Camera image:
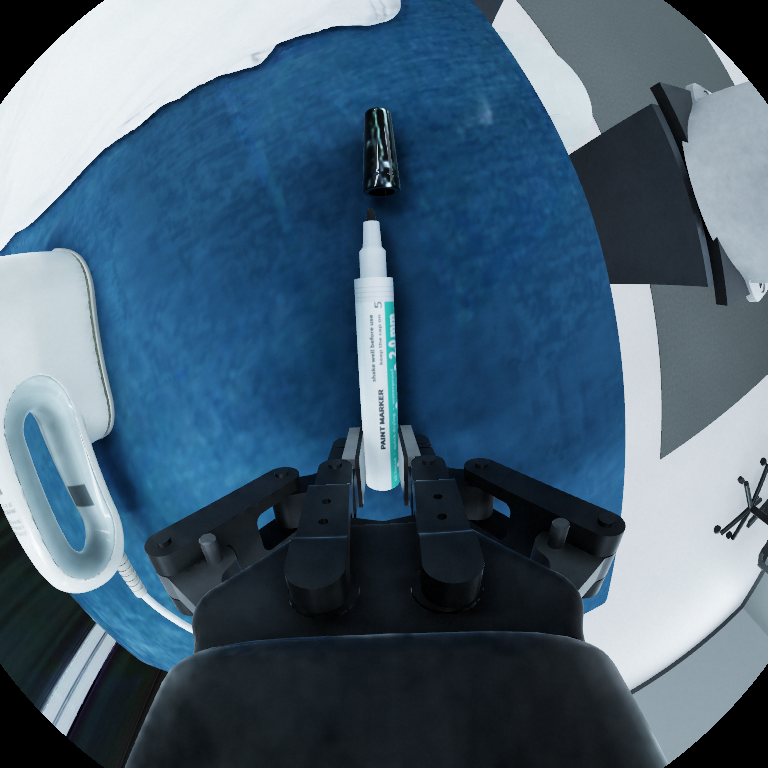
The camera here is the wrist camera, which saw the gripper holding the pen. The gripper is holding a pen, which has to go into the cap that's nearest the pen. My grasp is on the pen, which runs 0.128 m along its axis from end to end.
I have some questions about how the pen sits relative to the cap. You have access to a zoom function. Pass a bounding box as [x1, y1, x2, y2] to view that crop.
[330, 170, 440, 280]
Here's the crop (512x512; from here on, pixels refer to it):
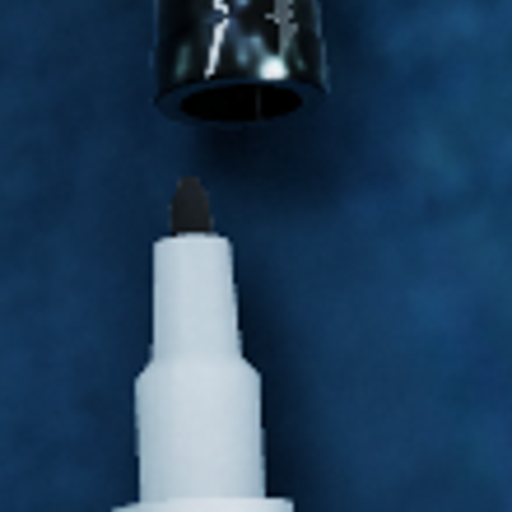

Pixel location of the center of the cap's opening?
(240, 103)

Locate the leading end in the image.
(189, 178)

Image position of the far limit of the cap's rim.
(240, 121)

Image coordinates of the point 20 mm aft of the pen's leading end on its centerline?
(197, 383)

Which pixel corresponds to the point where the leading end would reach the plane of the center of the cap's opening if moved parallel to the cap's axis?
(185, 100)

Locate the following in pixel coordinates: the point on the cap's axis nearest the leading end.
(244, 181)

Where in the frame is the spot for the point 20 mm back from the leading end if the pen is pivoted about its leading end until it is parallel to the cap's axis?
(199, 383)

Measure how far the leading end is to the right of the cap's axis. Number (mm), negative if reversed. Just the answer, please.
-5.1

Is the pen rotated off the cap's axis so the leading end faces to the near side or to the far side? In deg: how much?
1° to the far side
